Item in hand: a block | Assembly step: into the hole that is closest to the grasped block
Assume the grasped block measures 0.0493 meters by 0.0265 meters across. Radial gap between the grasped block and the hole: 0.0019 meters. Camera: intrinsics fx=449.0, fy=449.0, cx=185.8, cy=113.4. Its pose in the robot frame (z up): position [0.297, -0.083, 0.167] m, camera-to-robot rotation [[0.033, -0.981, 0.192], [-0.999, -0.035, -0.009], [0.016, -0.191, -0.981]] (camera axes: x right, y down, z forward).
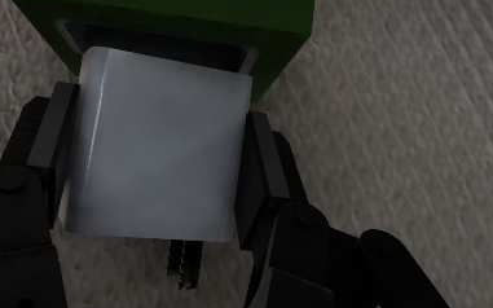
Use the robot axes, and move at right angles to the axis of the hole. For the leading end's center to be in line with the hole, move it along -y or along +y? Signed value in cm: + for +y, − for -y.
0.35
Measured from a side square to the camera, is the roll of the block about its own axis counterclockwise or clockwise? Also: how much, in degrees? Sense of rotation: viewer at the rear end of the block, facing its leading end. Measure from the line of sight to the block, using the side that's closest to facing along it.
16° clockwise
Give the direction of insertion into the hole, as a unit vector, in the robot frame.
[0.99, -0.12, 0.00]
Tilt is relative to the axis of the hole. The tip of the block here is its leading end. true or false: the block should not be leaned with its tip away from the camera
false
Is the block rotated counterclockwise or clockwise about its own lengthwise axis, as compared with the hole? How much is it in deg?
20° clockwise
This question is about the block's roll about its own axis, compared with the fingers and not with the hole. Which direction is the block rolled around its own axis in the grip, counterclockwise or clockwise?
clockwise
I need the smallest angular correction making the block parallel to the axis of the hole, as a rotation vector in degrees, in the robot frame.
[1, 8, -1]
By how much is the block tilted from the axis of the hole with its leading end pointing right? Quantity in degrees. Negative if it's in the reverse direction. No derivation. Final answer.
-1
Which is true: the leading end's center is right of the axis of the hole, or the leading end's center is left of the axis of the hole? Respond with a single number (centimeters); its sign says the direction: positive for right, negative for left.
0.36
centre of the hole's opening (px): (157, 51)
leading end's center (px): (167, 66)
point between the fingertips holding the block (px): (159, 128)
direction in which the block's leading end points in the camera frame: [0.14, -0.99, 0.05]
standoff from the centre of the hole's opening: 0.42 cm
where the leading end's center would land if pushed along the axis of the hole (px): (169, 53)
